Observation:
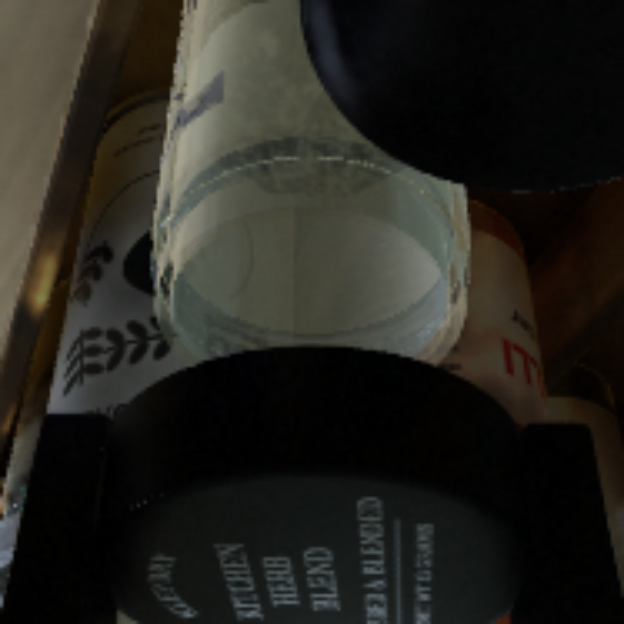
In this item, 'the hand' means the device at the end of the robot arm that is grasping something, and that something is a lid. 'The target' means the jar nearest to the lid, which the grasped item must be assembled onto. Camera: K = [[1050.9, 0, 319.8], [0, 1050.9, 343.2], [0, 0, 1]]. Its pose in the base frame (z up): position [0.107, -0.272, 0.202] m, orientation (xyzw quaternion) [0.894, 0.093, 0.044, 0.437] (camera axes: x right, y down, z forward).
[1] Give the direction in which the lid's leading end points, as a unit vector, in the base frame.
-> [0.00, 0.00, -1.00]
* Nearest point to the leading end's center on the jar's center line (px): (308, 507)
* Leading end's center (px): (314, 471)
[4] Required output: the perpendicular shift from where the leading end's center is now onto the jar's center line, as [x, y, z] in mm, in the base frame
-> [1.0, -8.8, 0.0]
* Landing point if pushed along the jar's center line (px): (316, 275)
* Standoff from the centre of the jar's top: 31 mm
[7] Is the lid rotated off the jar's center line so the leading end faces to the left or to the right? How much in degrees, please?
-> 0°
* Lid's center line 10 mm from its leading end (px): (314, 548)
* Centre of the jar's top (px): (310, 316)
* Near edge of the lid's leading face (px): (316, 342)
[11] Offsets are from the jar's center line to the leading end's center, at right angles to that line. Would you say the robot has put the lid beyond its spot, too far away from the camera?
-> No
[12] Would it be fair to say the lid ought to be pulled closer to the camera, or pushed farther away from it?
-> pushed
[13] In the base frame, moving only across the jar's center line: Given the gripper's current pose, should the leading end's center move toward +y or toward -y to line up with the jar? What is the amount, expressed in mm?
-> -y, 9 mm
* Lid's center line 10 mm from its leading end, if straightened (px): (314, 548)
